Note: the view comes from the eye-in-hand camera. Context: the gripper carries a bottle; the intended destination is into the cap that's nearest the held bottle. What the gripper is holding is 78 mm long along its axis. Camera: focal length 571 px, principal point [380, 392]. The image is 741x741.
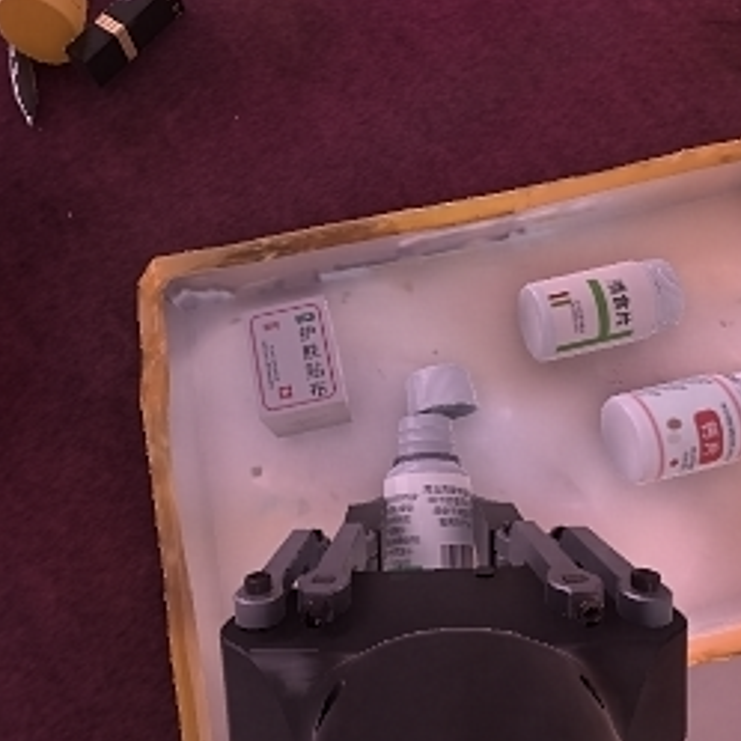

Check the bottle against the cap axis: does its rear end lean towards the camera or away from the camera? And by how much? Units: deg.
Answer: 4° towards
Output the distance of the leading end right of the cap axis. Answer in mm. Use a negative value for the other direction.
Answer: -8
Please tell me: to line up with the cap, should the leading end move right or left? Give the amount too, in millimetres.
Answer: 8 mm right
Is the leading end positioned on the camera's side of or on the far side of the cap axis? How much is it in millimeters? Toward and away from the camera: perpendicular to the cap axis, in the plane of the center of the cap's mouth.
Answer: Can't tell exactly from this view: probably between 12 mm to the camera's side and 9 mm to the far side. A closer look or another angle would help.
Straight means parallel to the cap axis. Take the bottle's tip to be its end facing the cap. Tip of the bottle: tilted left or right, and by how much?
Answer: Right by 7°
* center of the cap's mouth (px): [443, 413]
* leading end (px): [425, 422]
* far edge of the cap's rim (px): [444, 420]
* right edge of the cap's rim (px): [475, 408]
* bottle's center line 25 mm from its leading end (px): [427, 483]
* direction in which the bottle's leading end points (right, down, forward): [-0.01, -0.94, 0.35]
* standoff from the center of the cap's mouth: 3 mm
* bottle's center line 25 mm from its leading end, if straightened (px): [434, 483]
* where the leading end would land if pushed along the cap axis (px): [423, 414]
